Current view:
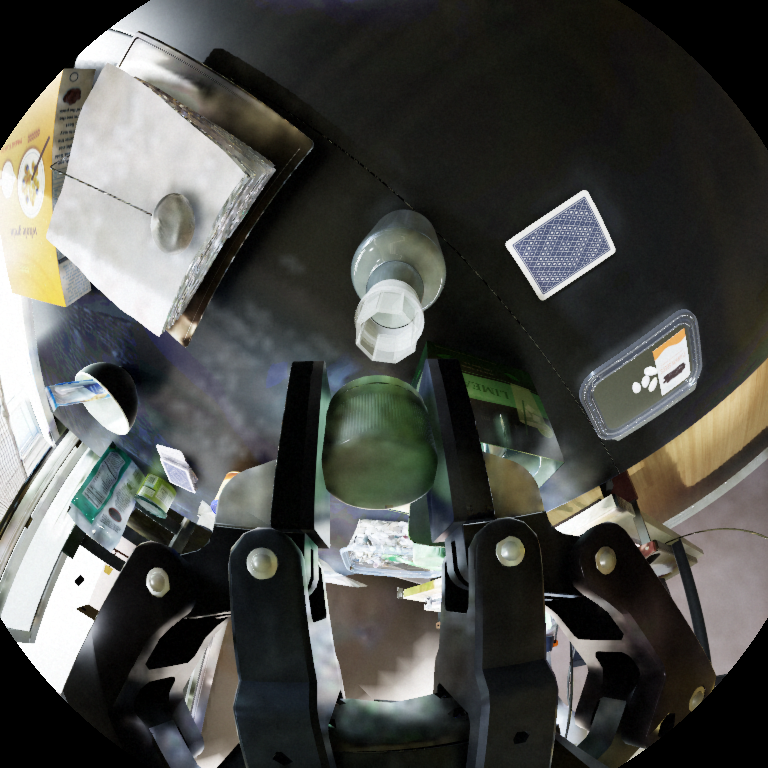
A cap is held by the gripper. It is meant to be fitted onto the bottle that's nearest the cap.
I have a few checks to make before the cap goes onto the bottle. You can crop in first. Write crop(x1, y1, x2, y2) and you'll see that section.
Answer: crop(220, 230, 530, 540)
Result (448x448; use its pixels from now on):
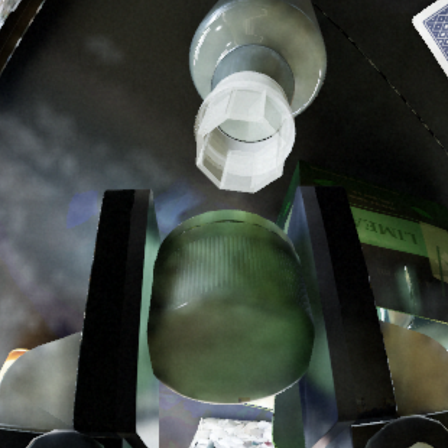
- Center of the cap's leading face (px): [226, 270]
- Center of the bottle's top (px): [240, 154]
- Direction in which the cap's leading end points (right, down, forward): [-0.05, -0.55, 0.84]
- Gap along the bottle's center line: 29 mm
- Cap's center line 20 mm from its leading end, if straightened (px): [211, 365]
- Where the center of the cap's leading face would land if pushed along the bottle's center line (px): [241, 179]
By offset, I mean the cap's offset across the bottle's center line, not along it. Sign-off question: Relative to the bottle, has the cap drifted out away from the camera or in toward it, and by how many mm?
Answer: Out away from the camera, 6 mm
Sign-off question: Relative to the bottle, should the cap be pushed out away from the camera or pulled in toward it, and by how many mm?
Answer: In toward the camera, 6 mm
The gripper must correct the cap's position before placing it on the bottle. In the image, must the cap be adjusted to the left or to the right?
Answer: To the left
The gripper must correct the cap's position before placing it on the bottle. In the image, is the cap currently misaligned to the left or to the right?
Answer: To the right
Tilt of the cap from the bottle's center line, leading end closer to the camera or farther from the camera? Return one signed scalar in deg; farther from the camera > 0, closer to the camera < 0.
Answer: 6.1
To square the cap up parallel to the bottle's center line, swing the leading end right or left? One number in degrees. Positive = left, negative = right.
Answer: -7.5
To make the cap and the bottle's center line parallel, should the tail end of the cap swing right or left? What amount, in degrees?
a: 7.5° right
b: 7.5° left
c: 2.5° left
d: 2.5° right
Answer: b
